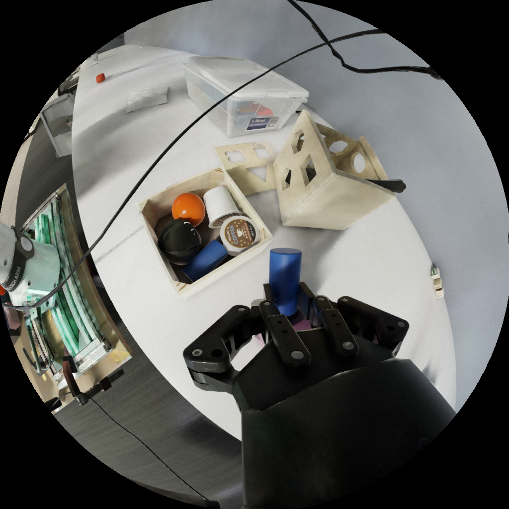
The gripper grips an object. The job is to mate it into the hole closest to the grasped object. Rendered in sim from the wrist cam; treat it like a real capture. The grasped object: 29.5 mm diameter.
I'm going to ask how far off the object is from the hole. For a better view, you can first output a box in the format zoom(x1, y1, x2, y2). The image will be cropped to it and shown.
zoom(210, 220, 320, 330)
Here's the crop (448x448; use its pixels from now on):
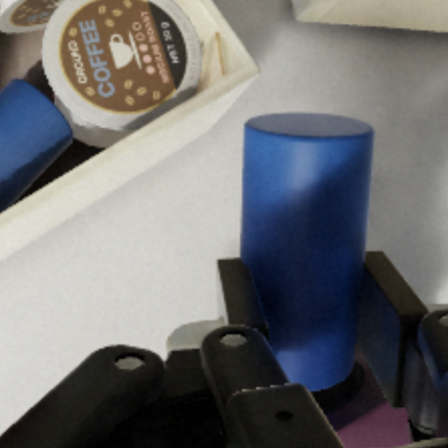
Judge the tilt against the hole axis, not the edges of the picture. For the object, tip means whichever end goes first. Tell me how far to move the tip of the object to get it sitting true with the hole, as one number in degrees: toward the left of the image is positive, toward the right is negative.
-15°
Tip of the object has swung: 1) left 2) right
1
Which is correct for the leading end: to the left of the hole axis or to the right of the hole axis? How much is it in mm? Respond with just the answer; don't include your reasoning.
0.2 mm left
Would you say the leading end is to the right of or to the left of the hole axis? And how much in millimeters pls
0.2 mm left
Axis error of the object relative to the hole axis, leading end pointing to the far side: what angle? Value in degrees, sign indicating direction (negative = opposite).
1
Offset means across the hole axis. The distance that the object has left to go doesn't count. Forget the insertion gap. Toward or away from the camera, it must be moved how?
Away from the camera
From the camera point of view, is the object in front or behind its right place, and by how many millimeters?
In front, 1.9 mm
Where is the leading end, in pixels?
(294, 362)
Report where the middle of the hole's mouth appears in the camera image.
(300, 385)
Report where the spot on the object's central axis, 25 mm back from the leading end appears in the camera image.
(301, 270)
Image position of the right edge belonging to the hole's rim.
(358, 371)
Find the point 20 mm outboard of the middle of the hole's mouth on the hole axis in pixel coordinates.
(285, 318)
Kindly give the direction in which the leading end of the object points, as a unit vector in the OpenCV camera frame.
[-0.01, 0.98, 0.22]
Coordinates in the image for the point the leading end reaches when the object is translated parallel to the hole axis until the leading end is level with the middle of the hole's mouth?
(300, 389)
